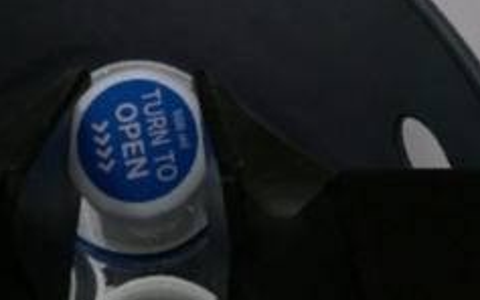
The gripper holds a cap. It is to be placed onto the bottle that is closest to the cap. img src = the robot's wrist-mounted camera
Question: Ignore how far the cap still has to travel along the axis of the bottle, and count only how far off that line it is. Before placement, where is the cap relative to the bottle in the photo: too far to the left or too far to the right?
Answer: It's too far to the right.
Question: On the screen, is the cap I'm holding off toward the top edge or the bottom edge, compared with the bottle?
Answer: bottom
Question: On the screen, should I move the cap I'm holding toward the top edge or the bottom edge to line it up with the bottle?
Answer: top
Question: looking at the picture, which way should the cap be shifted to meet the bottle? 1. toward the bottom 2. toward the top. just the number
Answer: 2
